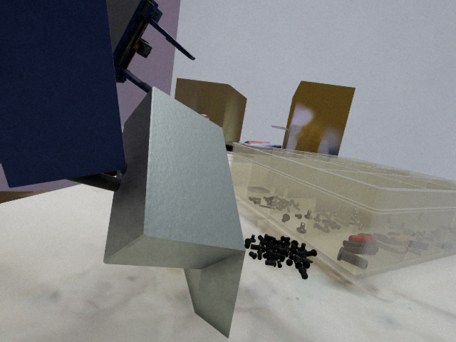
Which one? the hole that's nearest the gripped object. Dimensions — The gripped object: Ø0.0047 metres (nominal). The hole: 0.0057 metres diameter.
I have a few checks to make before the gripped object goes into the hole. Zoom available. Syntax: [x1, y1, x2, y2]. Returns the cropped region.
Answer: [60, 130, 160, 230]
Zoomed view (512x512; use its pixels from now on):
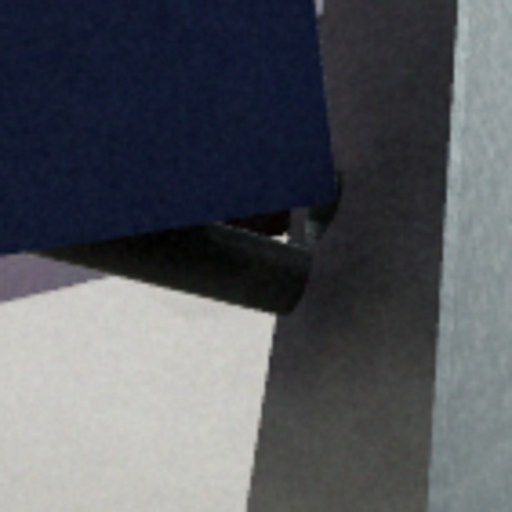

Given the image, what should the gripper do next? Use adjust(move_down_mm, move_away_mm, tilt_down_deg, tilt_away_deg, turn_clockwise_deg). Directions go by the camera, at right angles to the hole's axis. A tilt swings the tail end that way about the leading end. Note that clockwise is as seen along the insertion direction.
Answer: adjust(-5.5, 5.3, -1, 1, 0)

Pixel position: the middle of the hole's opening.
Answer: (324, 206)

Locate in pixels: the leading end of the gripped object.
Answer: (294, 282)

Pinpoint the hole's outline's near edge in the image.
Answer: (337, 209)

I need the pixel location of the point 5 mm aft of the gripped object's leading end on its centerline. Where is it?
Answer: (215, 261)

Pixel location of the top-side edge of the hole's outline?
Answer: (338, 168)

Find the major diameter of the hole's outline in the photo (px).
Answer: 82

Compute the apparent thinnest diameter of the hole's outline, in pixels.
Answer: 26

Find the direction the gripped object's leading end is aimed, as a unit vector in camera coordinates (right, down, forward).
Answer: [0.70, 0.31, 0.65]

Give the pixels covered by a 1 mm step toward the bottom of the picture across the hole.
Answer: 14.1

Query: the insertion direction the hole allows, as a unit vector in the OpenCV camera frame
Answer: [0.70, 0.32, 0.64]

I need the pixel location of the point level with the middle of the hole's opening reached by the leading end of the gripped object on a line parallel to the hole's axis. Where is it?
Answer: (319, 289)

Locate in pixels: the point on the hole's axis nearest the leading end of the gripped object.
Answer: (300, 199)
